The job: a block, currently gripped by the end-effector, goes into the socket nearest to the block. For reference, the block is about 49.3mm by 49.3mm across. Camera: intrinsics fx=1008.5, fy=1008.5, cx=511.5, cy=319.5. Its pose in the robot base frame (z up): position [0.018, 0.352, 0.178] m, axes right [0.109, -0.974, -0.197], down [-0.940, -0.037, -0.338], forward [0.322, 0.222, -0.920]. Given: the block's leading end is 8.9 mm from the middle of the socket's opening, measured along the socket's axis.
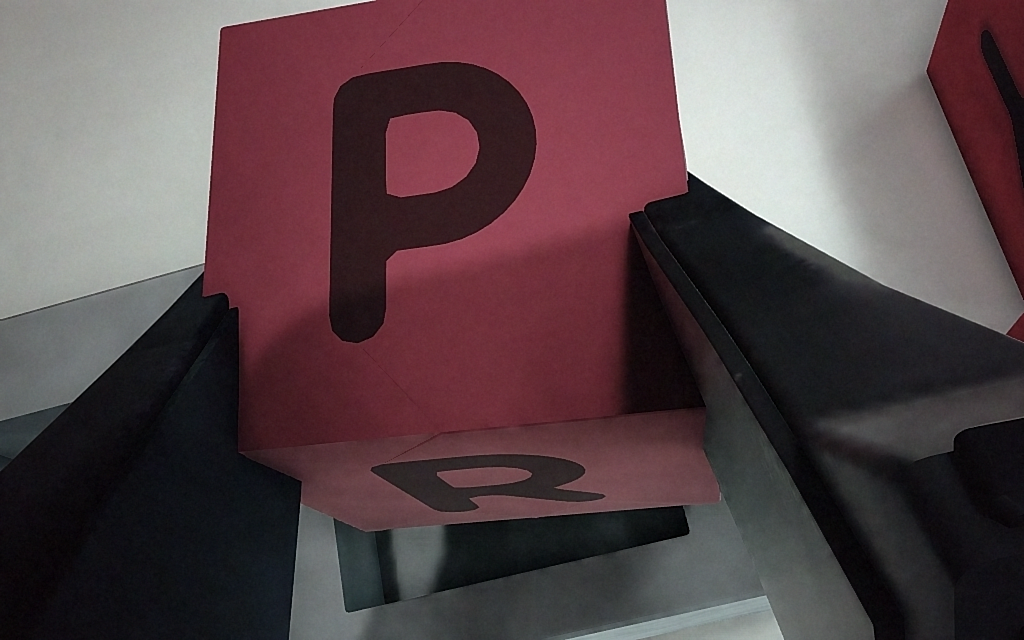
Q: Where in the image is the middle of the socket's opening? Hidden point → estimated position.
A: x=482, y=406
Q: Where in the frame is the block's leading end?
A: x=527, y=346
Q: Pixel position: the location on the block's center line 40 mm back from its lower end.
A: x=458, y=230
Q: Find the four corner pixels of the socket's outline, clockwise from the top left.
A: x=305, y=297, x=607, y=216, x=690, y=534, x=345, y=613
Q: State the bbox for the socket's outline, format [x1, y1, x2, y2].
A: [305, 216, 690, 613]
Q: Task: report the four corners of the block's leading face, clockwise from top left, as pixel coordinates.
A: x=365, y=215, x=681, y=172, x=721, y=503, x=363, y=532
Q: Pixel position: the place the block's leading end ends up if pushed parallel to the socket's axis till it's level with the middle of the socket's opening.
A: x=538, y=365
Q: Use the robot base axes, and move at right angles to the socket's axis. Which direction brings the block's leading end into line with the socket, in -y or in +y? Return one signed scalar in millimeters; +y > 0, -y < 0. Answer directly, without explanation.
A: +8.0
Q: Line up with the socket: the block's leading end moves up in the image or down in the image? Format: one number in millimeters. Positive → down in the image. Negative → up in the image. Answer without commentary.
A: +6.0
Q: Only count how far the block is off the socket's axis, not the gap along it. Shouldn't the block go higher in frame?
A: No
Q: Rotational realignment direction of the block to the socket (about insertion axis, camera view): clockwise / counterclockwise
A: counterclockwise
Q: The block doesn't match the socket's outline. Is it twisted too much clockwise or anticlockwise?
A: clockwise
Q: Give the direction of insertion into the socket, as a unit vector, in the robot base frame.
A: [0.00, 0.00, -1.00]
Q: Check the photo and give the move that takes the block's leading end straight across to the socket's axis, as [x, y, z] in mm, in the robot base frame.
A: [-6.9, 8.0, 0.0]
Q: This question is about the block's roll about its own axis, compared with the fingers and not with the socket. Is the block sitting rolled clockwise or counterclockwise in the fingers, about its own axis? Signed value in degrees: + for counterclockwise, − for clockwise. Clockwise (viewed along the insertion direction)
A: -7.6
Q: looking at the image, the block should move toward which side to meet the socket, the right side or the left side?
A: the left side
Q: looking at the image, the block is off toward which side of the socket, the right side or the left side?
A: the right side
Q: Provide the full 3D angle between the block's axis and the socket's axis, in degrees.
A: 0.2°
